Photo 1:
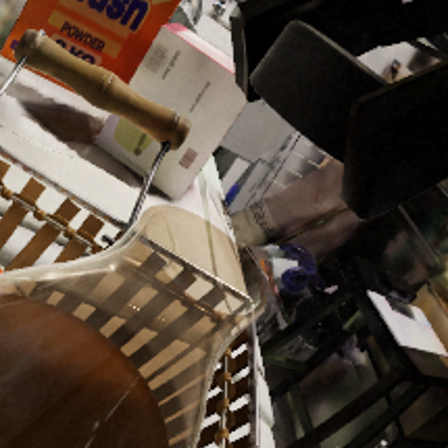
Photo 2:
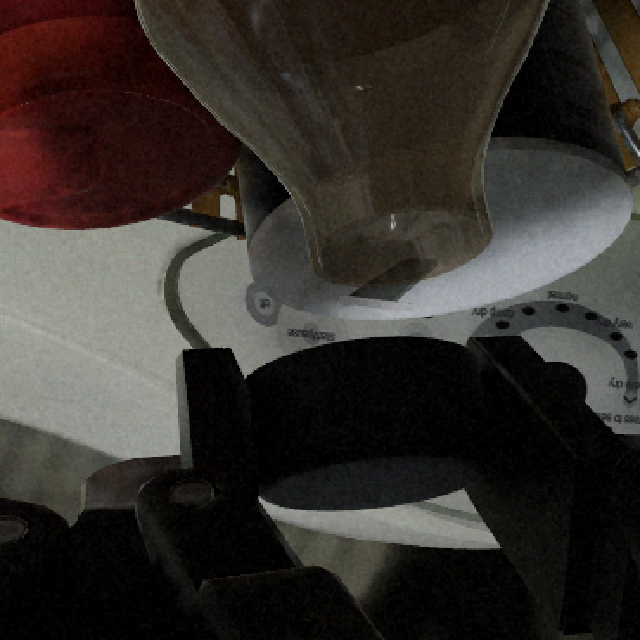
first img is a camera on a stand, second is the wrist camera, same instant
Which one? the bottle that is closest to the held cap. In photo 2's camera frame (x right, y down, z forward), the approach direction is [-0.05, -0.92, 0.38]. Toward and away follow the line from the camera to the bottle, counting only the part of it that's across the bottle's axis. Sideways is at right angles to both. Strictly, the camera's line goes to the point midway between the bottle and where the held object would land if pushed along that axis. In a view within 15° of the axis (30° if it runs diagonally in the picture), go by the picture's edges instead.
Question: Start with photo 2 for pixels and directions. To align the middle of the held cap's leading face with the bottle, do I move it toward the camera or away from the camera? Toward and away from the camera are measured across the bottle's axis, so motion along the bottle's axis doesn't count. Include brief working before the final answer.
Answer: Photo 2: leading end at [355, 378], bottle at [400, 250]
Photo 1: leading end at [314, 124], bottle at [205, 259]
Let g be the gap along the axis, d the offset away from photo 2's camera, and s the offset to the right in photo 2
s ≈ -8.4 mm
In photo 2 it looks 15.0 mm out along the axis: 0.91 g + 0.42 d + 0.01 s = 15.0
In photo 1 it looks 31.6 mm out along the axis: 0.88 g - 0.43 d - 0.19 s = 31.6
Solving: g = 25.1 mm, d = -18.4 mm
=> Away
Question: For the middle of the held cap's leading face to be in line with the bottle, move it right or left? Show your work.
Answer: Leading end at [355, 378], bottle at [400, 250]
Gap along the axis ≈ 25.1 mm
Pushed straight on, it lands at [330, 203]
Its miss has a component of 61.7 px left
Scale that way ≈ 7.37 px/mm
Offset = 61.7 / 7.37 = 8.4 mm
=> Right
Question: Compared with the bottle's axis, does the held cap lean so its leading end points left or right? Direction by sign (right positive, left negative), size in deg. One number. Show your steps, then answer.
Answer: Leading end at [355, 378]
10 mm back along its center line: [366, 454]
If it were straight, that would be at [366, 454]
The difference has a component of 0.6 px left
At about 8.28 px/mm, that's 0.6 / 8.28 = 0.1 mm
Its back end leans asin(0.1 / 10) = 1° that way, so its leading end points right
=> 1
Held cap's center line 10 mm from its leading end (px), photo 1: [345, 80]
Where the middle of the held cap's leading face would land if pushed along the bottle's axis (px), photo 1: [235, 222]
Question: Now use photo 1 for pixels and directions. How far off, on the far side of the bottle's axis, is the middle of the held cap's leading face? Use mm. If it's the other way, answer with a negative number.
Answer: 20.2
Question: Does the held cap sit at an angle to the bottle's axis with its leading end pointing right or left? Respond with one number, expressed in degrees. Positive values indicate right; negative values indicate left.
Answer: 1
